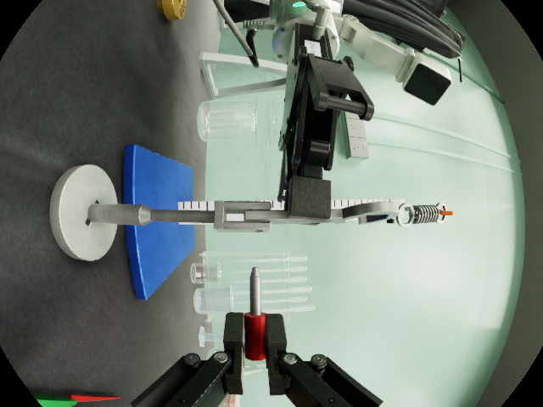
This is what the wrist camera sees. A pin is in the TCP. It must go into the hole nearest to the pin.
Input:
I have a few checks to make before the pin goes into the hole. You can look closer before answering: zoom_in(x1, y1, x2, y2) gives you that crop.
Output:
zoom_in(180, 210, 320, 350)
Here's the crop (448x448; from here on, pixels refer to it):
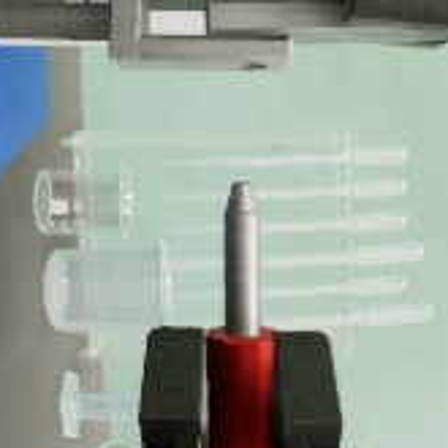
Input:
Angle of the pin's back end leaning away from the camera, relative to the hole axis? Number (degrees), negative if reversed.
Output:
1
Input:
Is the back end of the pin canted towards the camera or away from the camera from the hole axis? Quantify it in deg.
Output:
Away, 1°
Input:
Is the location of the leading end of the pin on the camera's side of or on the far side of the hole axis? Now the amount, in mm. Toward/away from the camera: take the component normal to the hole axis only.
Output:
Can't tell exactly from this view: probably between 5 mm to the camera's side and 7 mm to the far side. A closer look or another angle would help.
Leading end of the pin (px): (241, 182)
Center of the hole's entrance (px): (243, 65)
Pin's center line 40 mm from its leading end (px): (244, 446)
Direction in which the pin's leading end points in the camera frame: [0.00, -0.97, 0.25]
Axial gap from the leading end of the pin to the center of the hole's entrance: 17 mm
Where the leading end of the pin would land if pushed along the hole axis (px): (241, 62)
